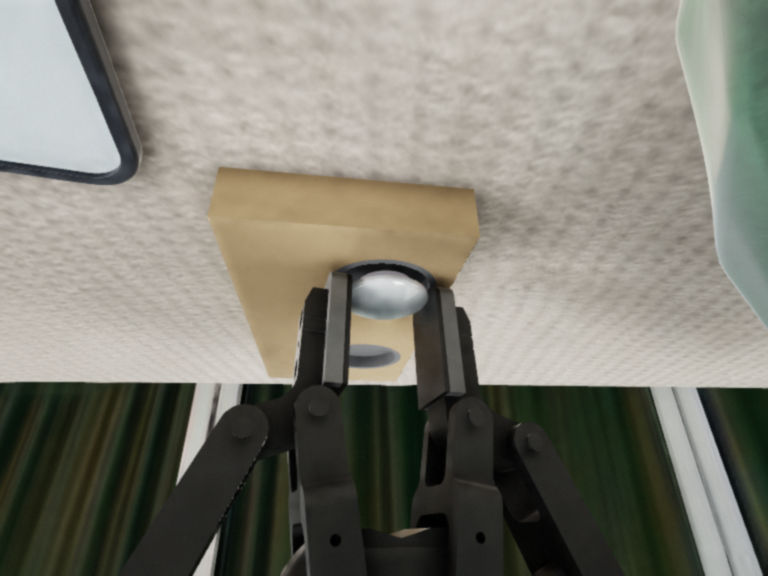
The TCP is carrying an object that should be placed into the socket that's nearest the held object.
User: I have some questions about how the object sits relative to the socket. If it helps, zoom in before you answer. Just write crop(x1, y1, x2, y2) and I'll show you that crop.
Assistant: crop(240, 170, 460, 390)
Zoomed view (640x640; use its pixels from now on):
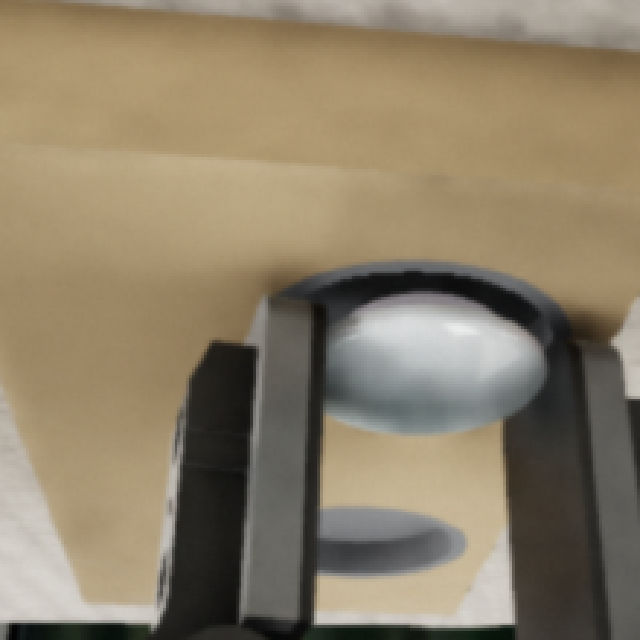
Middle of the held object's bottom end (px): x=421, y=334
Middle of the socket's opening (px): x=411, y=343
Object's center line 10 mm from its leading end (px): x=423, y=408
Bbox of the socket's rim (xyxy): [271, 272, 551, 402]
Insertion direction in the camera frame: [0.00, -0.89, 0.46]
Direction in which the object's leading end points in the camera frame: [-0.02, -0.87, 0.49]
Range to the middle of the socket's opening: 15.4 cm
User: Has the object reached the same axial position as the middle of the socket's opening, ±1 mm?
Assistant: Yes
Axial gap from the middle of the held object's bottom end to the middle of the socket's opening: 0.5 mm
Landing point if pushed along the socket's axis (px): x=421, y=331
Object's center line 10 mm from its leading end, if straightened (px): x=421, y=410
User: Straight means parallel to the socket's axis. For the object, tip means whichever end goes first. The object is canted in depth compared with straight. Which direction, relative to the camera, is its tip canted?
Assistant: Away from the camera
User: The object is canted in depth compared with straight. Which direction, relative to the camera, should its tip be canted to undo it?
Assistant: Toward the camera
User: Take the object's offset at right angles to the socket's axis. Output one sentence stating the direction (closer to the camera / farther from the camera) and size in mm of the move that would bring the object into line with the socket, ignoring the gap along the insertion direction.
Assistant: Move it 3.2 mm farther from the camera.
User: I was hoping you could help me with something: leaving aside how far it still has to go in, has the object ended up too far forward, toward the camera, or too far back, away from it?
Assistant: forward
